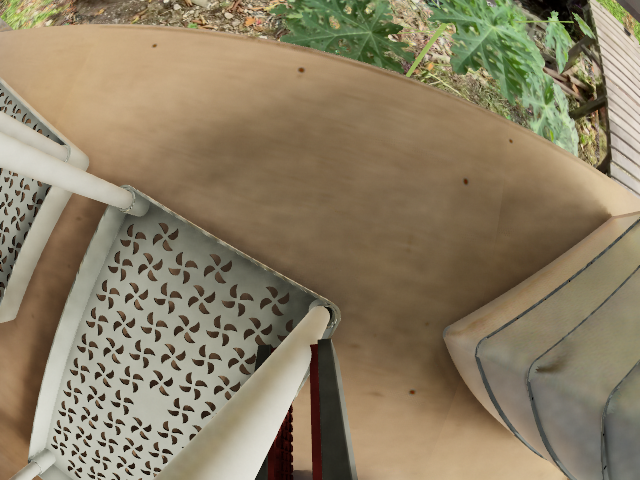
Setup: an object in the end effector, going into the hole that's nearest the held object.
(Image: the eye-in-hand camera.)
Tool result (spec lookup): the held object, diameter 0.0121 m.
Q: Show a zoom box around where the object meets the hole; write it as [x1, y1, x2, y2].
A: [250, 260, 350, 360]
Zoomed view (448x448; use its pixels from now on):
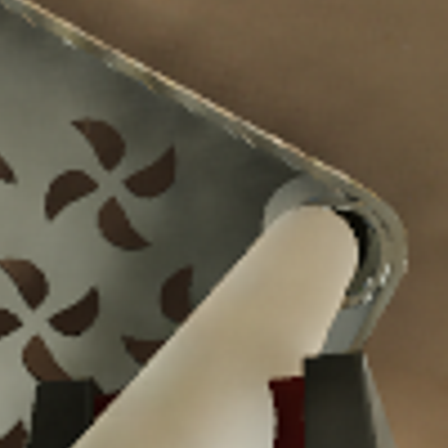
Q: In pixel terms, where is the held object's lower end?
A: (310, 252)
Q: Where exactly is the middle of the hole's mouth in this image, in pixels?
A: (332, 253)
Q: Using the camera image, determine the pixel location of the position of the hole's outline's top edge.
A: (332, 208)
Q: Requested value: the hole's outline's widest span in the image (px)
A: 92 px
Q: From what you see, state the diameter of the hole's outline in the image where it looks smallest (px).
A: 89 px
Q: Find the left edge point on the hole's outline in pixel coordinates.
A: (286, 254)
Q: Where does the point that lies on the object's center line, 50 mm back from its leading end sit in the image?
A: (250, 345)
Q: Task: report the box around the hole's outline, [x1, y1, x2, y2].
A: [286, 208, 378, 298]
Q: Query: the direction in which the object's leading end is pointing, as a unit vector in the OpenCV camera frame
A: [0.11, 0.05, 0.99]
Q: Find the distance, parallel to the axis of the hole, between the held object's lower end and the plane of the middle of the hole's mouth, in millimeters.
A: Can't tell exactly when looking along the axis: probably 0 to 13 mm. A look from the side would help.
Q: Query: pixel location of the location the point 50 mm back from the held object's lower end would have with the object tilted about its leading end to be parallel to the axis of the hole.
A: (357, 342)
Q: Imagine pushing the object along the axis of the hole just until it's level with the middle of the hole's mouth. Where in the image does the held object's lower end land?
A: (304, 240)
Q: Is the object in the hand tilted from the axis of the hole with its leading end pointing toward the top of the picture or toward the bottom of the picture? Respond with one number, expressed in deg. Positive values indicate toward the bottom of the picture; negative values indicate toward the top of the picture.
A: 0
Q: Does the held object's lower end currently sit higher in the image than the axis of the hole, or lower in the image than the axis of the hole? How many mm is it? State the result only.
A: Higher, 1.9 mm
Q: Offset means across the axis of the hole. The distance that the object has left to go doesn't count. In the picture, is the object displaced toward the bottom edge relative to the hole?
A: No
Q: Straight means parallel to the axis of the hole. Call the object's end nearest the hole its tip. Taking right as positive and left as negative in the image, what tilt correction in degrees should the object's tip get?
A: -12°
